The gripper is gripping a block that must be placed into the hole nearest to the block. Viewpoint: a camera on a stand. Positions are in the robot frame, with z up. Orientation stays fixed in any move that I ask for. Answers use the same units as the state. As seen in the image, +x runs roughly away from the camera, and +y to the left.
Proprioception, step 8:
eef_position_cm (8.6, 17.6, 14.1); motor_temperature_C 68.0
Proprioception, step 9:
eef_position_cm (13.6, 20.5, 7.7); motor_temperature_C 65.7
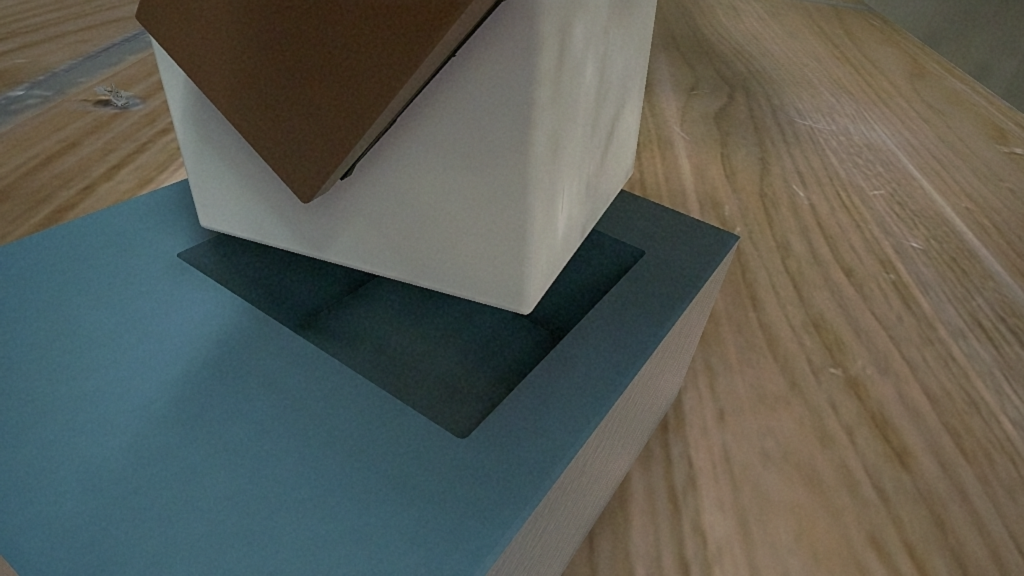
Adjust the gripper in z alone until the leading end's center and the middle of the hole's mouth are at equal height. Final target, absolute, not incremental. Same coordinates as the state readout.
(13.6, 20.5, 6.9)
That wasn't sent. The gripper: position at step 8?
(8.6, 17.6, 14.1)
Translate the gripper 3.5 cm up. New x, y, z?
(13.6, 20.5, 11.2)
